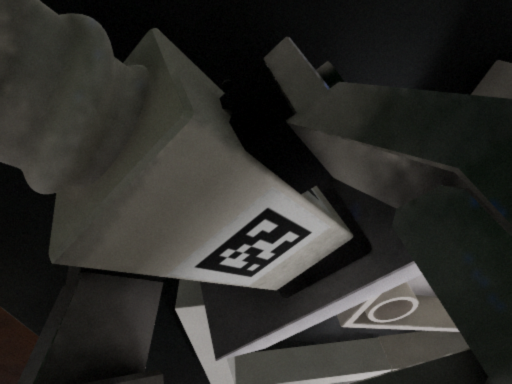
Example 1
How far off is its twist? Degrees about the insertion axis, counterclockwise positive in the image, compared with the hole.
+5
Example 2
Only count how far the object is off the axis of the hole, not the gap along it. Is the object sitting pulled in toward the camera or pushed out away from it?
Pushed out away from the camera, 3 mm.
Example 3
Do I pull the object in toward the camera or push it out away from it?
Pull it in toward the camera, 3 mm.
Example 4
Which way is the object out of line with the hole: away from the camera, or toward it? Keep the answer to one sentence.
It is out of line away from the camera.
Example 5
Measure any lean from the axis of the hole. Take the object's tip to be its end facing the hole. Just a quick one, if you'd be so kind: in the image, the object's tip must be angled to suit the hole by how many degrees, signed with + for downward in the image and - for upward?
-3°
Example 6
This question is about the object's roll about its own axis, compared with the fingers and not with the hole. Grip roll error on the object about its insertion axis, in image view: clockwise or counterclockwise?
counterclockwise
